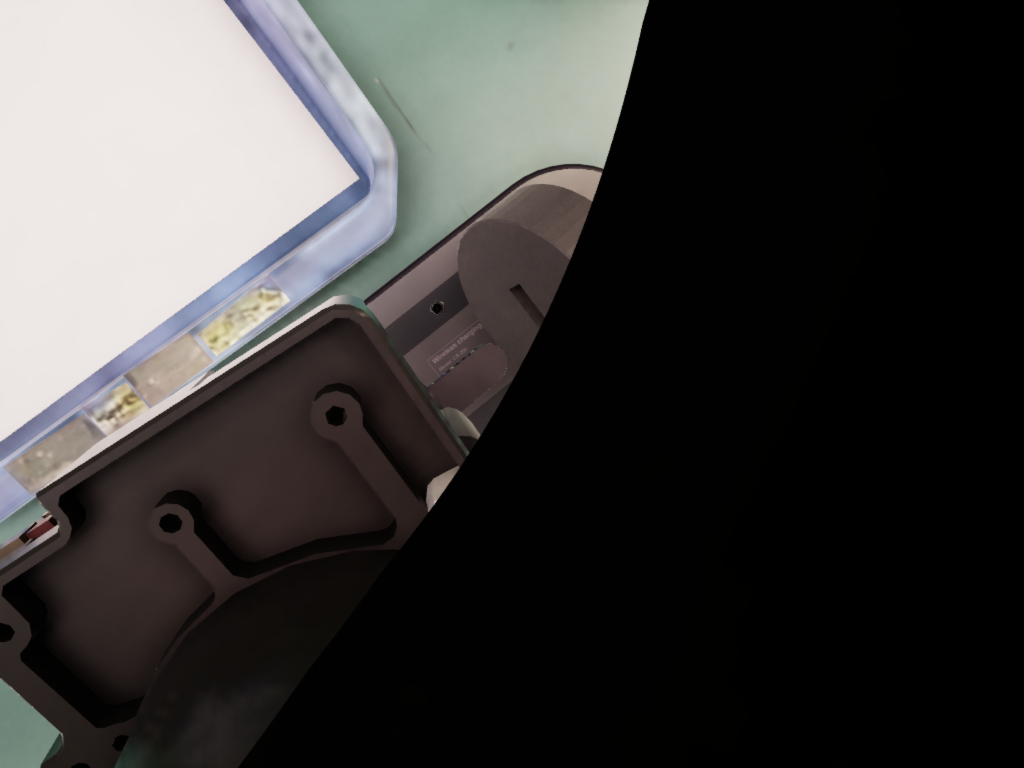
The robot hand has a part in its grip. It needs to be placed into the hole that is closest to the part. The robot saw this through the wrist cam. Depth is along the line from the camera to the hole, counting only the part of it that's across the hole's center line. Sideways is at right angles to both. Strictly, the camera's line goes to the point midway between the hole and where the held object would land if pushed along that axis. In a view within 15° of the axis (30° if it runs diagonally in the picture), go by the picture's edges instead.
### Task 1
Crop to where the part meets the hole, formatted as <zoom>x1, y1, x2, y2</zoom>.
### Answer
<zoom>410, 280, 580, 450</zoom>
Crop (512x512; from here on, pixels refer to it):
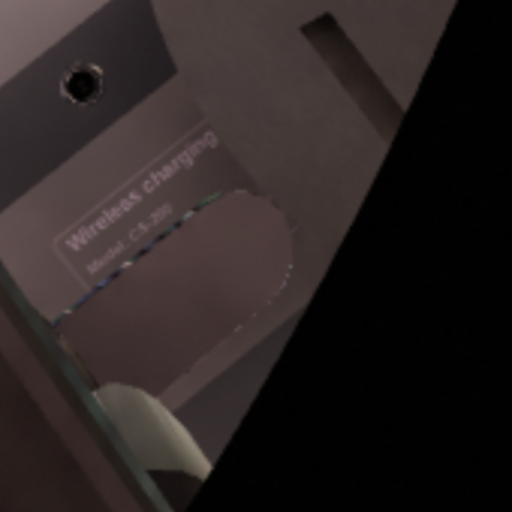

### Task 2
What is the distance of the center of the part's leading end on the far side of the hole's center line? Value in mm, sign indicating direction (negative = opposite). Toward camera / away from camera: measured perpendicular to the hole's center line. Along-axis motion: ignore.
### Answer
3

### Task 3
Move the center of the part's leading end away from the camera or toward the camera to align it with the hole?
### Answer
toward

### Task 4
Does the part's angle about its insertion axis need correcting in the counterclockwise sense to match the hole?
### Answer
Yes.

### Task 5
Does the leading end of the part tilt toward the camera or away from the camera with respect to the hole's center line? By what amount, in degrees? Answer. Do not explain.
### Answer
5° toward

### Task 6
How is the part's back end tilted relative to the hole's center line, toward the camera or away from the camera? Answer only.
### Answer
away
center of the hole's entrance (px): (363, 86)
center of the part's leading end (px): (280, 216)
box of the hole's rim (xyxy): [298, 11, 429, 157]
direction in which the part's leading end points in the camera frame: [0.70, -0.60, 0.39]
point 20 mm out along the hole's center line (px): (241, 200)
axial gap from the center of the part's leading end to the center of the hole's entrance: 16 mm
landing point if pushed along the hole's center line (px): (377, 123)
